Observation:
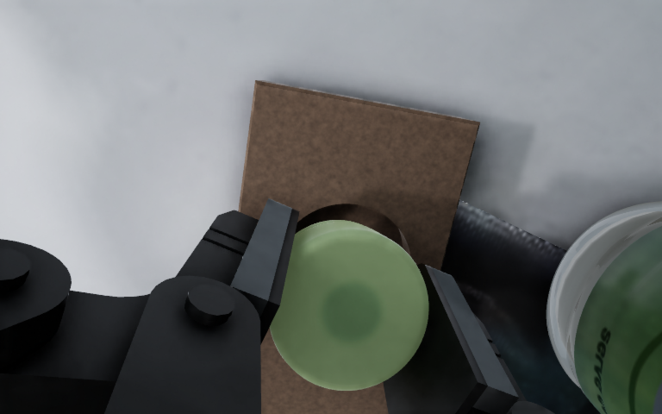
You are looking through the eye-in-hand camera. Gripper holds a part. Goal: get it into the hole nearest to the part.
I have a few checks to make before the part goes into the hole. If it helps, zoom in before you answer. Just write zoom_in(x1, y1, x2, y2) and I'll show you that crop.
zoom_in(160, 114, 460, 414)
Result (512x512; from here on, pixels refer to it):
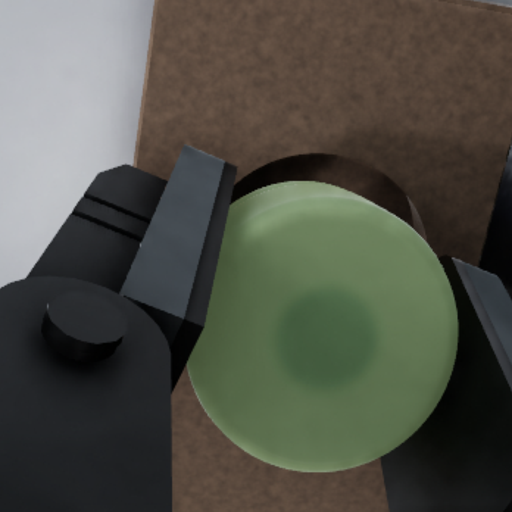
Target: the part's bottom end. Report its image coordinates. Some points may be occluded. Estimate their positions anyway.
(300, 297)
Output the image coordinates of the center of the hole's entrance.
(314, 263)
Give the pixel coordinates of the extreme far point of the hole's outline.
(330, 363)
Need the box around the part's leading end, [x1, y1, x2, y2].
[181, 180, 413, 413]
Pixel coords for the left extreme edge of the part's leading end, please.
(183, 320)
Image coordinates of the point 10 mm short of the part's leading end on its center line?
(313, 318)
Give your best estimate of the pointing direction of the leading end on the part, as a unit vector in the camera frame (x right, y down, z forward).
[-0.14, -0.05, 0.99]
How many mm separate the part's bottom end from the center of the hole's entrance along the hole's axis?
19 mm
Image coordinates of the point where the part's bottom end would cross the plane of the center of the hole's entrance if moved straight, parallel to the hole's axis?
(292, 239)
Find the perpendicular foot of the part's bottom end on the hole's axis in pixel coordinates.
(326, 325)
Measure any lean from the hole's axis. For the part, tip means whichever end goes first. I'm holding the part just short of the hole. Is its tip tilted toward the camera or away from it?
Away from the camera.
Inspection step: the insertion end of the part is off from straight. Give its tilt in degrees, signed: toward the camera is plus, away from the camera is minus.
-12°
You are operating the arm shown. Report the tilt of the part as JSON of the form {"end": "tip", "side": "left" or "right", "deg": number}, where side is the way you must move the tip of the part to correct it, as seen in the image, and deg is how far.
{"end": "tip", "side": "right", "deg": 7}
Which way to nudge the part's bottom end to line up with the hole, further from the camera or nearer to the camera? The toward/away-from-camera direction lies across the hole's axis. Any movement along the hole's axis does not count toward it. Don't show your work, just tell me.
further
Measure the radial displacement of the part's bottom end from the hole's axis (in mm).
5
